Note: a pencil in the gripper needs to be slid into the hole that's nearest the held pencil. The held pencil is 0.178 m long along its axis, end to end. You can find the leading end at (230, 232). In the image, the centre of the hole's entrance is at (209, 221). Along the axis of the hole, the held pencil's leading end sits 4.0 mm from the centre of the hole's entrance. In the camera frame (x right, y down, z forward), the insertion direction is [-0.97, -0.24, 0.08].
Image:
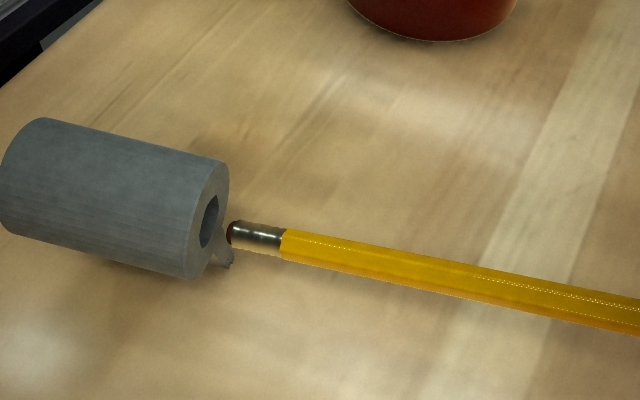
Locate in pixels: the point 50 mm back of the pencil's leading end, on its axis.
(427, 273)
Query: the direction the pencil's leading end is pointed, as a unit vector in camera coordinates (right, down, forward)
[-0.94, -0.17, 0.29]
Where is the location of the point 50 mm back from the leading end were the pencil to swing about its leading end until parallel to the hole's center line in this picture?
(425, 282)
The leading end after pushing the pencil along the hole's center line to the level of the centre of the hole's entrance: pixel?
(215, 228)
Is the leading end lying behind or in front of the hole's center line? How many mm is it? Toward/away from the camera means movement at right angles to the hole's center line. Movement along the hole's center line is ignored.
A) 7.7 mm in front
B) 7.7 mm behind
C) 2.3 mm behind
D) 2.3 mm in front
B
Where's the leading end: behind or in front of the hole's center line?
behind
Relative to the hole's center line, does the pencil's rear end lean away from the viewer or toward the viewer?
toward
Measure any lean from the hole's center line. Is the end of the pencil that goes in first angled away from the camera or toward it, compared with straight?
away
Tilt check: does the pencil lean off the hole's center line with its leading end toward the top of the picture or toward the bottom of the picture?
down
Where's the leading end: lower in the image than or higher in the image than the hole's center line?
lower
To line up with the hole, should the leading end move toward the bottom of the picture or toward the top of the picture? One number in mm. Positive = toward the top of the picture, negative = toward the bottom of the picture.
+1.3
